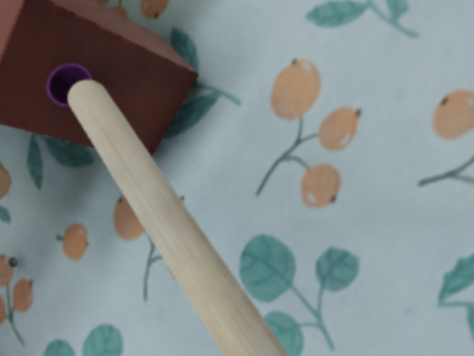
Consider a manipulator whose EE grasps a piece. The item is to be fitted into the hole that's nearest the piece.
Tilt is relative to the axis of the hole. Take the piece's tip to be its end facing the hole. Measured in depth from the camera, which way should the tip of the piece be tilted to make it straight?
Toward the camera

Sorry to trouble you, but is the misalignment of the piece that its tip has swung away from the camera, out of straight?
Yes

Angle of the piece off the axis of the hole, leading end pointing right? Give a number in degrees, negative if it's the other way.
5

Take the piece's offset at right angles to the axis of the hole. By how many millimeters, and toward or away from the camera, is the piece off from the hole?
6.2 mm toward the camera.
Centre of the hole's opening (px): [70, 85]
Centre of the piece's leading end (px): [87, 97]
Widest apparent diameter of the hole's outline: 41 px
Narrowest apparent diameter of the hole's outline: 37 px
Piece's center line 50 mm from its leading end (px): [130, 163]
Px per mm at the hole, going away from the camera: 2.0
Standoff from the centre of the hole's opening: 0.0191 m
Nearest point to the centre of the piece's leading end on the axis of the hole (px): [91, 110]
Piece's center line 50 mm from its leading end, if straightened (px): [150, 169]
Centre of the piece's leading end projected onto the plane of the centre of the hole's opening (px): [65, 72]
